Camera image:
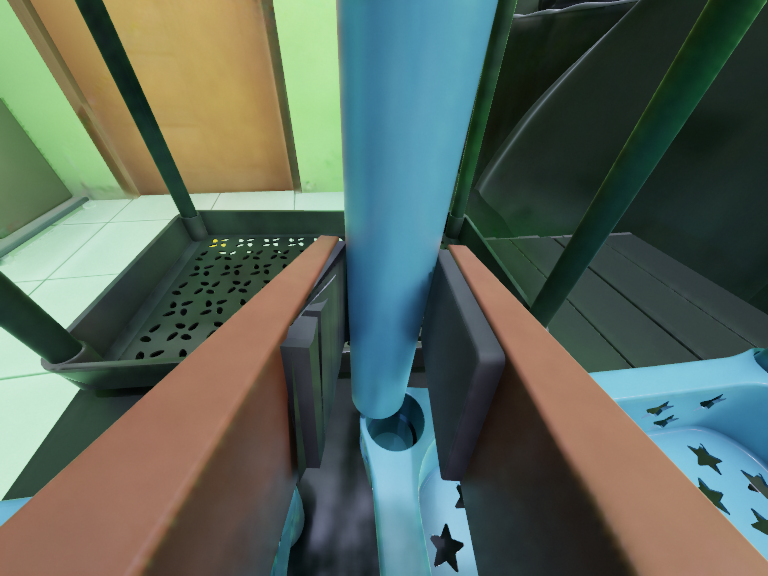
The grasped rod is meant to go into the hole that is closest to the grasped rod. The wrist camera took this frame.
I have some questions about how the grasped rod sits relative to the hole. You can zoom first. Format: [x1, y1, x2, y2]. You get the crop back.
[280, 220, 550, 490]
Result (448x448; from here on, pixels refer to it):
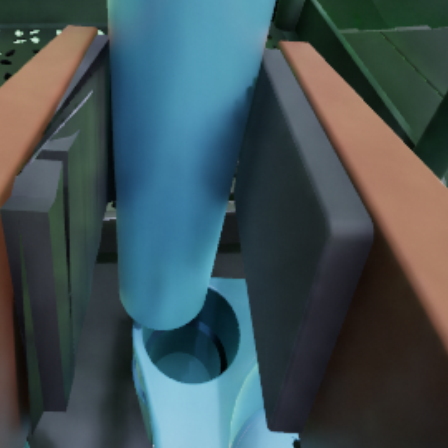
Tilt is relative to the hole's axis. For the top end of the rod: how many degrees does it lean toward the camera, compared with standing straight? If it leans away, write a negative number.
-4.6°
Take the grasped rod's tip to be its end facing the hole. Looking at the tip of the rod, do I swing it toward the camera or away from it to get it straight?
Away
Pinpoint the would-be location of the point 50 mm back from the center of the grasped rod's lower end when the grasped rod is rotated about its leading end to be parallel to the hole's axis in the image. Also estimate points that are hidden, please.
[176, 105]
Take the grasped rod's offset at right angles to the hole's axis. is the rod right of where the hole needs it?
no
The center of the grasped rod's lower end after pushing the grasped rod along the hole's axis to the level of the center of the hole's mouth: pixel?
[161, 297]
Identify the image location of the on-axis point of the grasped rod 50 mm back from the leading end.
[181, 87]
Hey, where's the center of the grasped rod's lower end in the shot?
[162, 290]
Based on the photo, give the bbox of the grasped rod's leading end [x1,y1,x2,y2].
[119, 253, 205, 333]
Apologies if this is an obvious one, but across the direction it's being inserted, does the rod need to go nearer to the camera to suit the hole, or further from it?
nearer
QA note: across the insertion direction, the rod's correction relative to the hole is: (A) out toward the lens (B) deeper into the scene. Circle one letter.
A
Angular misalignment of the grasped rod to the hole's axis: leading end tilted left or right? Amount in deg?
Left, 0.2°
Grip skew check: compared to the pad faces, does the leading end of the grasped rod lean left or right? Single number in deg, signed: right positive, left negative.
-0.4
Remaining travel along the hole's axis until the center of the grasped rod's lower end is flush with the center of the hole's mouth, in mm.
3.3 mm
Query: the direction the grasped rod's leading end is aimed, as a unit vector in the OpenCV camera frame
[-0.07, 0.79, 0.60]
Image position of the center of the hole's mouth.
[190, 328]
